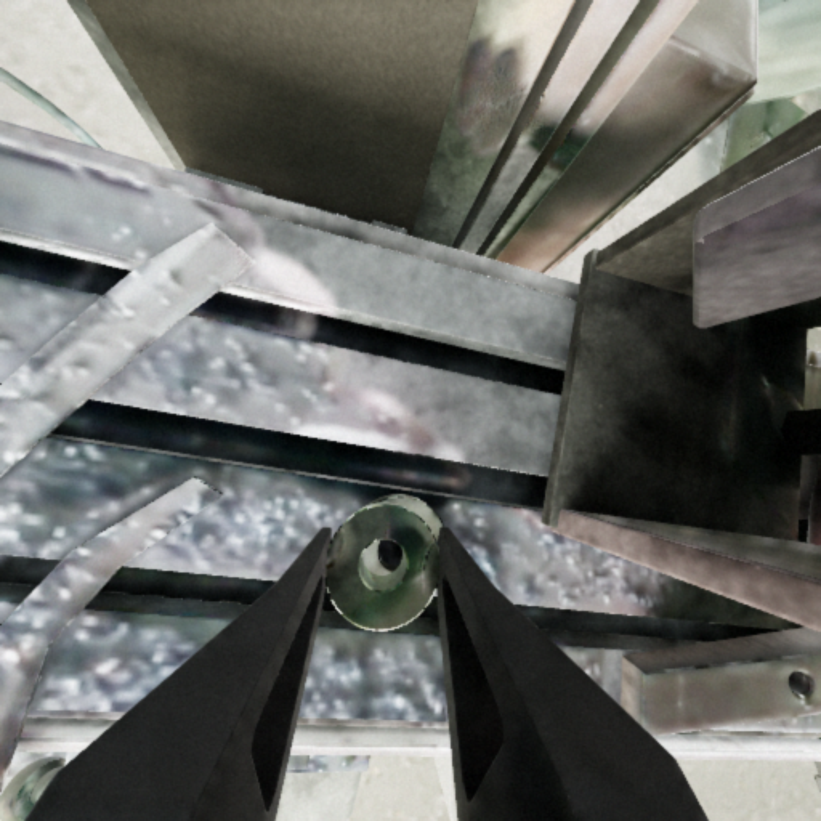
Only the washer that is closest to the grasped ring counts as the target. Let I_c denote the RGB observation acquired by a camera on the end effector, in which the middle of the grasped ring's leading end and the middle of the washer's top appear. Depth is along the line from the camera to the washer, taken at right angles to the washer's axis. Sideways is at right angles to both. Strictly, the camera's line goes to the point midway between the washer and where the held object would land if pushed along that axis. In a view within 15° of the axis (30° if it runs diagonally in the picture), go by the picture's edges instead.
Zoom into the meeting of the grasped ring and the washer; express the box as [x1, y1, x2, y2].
[260, 450, 490, 680]
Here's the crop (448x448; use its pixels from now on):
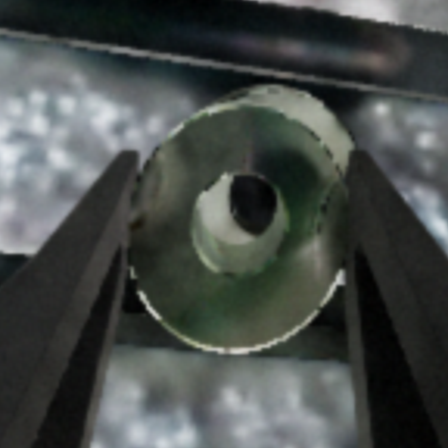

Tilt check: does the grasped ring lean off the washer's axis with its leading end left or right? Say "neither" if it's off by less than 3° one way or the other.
neither

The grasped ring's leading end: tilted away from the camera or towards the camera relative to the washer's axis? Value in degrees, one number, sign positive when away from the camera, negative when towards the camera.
10

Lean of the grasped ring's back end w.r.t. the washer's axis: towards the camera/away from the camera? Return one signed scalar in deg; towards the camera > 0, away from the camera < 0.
10

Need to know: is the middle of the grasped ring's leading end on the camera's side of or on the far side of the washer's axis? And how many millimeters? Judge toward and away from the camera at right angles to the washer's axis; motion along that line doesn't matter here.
camera's side, 4.5 mm
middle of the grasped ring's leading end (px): (238, 201)
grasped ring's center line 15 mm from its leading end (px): (239, 216)
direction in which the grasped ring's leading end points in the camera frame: [-0.10, 0.25, 0.96]
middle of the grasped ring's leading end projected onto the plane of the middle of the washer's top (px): (234, 187)
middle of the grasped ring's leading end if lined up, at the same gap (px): (275, 208)
